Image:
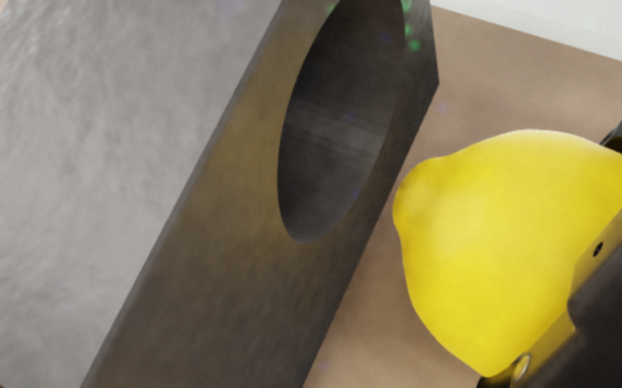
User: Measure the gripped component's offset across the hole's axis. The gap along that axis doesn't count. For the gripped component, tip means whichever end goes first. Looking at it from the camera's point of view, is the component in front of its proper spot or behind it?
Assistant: behind

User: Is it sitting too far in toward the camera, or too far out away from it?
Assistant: Too far out away from it

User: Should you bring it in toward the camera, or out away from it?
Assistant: In toward the camera

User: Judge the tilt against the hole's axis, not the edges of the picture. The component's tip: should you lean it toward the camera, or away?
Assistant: away

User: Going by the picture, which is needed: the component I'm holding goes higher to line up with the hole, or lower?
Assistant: higher

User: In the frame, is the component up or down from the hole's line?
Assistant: It's down from the line in the frame.

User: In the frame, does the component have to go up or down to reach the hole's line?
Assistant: It has to go up in the frame.

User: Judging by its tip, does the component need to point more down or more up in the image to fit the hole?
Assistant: down

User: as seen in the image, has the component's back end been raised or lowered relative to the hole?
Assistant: it's been lowered.

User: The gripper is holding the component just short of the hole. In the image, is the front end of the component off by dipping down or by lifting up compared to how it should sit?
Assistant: up
